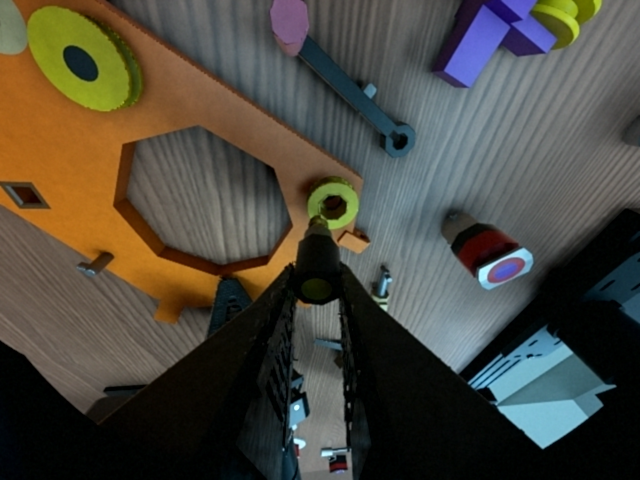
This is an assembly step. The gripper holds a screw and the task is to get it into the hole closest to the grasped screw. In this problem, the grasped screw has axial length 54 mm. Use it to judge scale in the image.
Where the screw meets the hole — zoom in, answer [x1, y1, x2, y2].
[250, 160, 370, 280]
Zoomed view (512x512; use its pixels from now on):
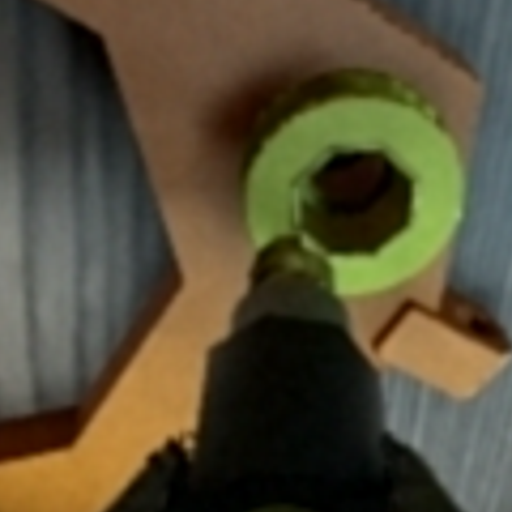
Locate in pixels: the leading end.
(292, 266)
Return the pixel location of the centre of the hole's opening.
(354, 204)
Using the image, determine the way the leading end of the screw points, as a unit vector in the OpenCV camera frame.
[0.01, -0.58, 0.81]
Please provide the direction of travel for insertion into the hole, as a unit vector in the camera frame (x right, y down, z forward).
[-0.09, -0.59, 0.80]
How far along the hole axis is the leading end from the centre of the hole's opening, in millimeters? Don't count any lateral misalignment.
12.4 mm
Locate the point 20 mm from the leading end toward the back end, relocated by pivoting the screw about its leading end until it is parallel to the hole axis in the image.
(306, 349)
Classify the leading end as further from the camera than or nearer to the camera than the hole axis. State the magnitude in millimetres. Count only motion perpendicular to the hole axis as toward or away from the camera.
Further, 0.5 mm
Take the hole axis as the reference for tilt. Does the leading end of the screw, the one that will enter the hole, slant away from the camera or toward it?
away
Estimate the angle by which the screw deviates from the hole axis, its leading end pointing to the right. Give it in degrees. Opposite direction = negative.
6
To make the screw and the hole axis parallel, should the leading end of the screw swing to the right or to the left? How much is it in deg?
Left, 6°
